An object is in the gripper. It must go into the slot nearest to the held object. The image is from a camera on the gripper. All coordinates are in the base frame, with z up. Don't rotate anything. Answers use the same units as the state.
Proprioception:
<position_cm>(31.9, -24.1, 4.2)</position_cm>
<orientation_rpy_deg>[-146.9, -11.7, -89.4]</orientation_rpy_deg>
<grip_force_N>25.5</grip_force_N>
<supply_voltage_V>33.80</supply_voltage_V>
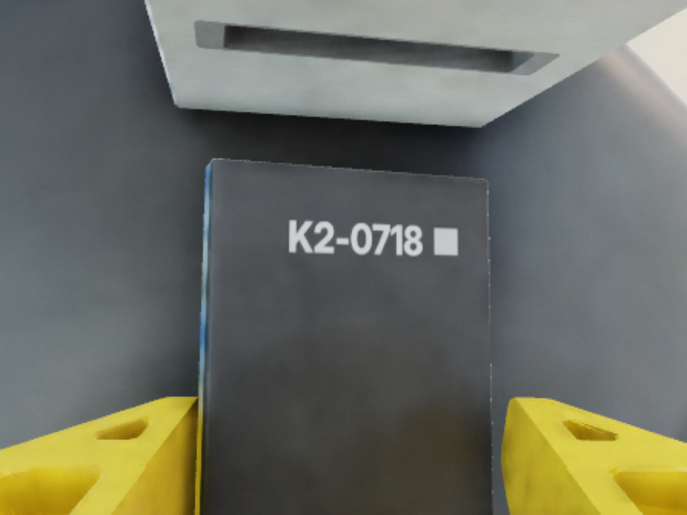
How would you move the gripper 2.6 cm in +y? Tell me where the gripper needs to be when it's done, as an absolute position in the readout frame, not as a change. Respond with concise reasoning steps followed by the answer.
Now at (31.9, -24.1, 4.2)
Move by (0.0, 2.6, 0.0)
x: 31.9 + 0.0 = 31.9
y: -24.1 + 2.6 = -21.5
z: 4.2 + 0.0 = 4.2
Final answer: (31.9, -21.5, 4.2)
